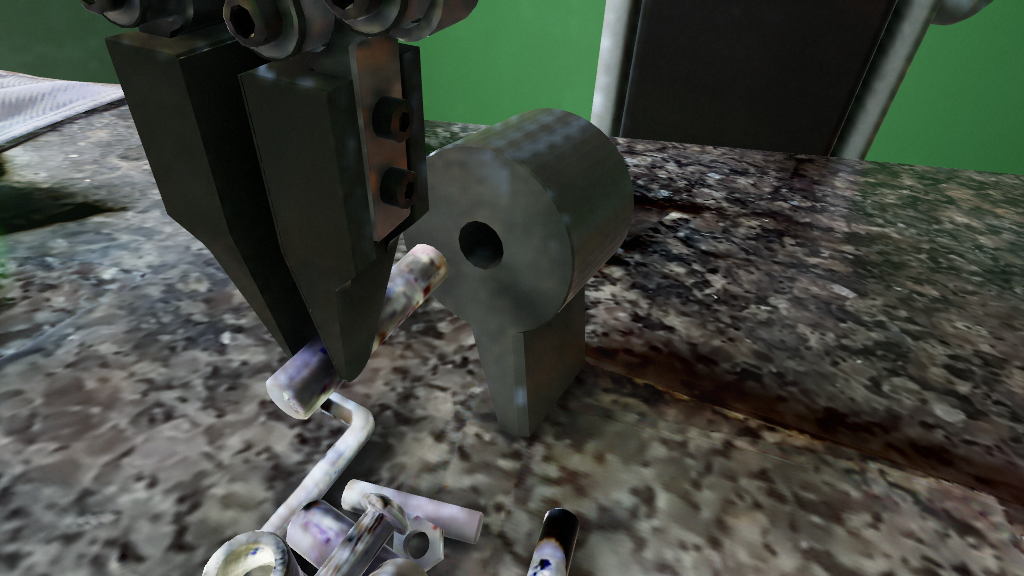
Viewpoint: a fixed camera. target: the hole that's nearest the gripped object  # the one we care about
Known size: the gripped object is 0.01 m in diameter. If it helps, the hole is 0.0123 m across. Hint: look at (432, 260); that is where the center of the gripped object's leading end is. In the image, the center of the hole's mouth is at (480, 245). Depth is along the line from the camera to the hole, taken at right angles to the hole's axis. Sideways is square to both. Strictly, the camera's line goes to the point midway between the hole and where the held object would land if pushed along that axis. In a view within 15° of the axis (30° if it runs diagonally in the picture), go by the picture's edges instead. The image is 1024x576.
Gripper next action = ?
Tilt the gripped object's rear end 7.9° up in the image and 7.8° closer to the camera, pivoting on its leading end. Move the gripped object 3.4 mm down in the image and 5.2 mm closer to the camera. Then slide it straight in.
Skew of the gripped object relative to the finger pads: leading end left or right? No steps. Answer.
right
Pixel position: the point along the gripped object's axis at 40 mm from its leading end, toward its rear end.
(304, 383)
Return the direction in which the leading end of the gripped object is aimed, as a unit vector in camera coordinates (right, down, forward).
[0.50, -0.58, 0.64]
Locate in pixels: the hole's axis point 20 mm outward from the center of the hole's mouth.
(429, 282)
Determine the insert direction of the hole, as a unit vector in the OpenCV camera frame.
[0.49, -0.43, 0.76]
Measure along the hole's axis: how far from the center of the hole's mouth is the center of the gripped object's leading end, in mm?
10.5 mm
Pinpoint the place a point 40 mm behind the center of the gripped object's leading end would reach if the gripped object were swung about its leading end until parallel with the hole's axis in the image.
(296, 351)
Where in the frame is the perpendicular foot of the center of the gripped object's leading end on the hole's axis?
(455, 263)
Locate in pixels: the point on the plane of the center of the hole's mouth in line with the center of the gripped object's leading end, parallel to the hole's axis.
(458, 243)
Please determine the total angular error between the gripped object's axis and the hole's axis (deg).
11.1°
